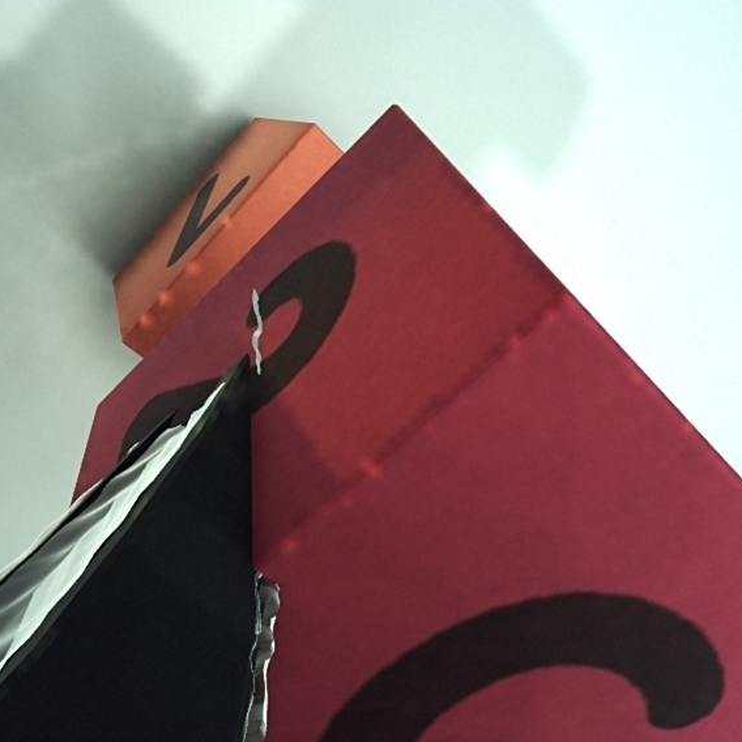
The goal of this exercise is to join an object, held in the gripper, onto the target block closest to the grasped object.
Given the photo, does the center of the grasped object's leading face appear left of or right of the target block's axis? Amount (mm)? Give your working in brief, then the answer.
Leading end at (384, 388), target block at (322, 323)
Gap along the axis ≈ 45.7 mm
Pushed straight on, it lands at (298, 305)
Its miss has a component of 24.2 px left
Scale that way ≈ 5.42 px/mm
Offset = 24.2 / 5.42 = 4.5 mm
Answer: left, 4.5 mm

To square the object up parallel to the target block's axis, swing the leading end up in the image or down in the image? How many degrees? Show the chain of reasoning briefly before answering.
Leading end at (384, 388)
50 mm back along its center line: (500, 736)
If it were straight, that would be at (624, 618)
The difference has a component of 106.1 px down in the image
At about 11.57 px/mm, that's 106.1 / 11.57 = 9.2 mm
Its back end leans asin(9.2 / 50) = 11° that way, so its leading end points up in the image
Answer: down, 11°

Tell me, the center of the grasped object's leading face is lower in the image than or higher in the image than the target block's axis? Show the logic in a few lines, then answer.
Leading end at (384, 388), target block at (322, 323)
Gap along the axis ≈ 45.7 mm
Pushed straight on, it lands at (298, 305)
Its miss has a component of 20.3 px up in the image
Scale that way ≈ 5.39 px/mm
Offset = 20.3 / 5.39 = 3.8 mm
Answer: higher

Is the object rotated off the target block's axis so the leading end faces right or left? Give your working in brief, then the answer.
Leading end at (384, 388)
50 mm back along its center line: (500, 736)
If it were straight, that would be at (624, 618)
The difference has a component of 105.6 px left
At about 12.59 px/mm, that's 105.6 / 12.59 = 8.4 mm
Its back end leans asin(8.4 / 50) = 10° that way, so its leading end points right
Answer: right

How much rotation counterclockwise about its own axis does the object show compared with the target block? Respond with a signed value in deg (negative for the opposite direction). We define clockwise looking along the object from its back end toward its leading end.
+1

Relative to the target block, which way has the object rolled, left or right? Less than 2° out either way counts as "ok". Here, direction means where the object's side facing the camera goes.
ok

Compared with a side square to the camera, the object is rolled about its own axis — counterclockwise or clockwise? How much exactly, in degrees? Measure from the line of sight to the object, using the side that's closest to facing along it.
counterclockwise, 27°
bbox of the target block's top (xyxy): [118, 119, 497, 498]
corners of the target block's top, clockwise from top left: (314, 119), (497, 307), (329, 498), (118, 342)
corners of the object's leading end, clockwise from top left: (394, 100), (645, 373), (378, 593), (95, 405)
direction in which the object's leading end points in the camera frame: [-0.16, -0.48, 0.86]
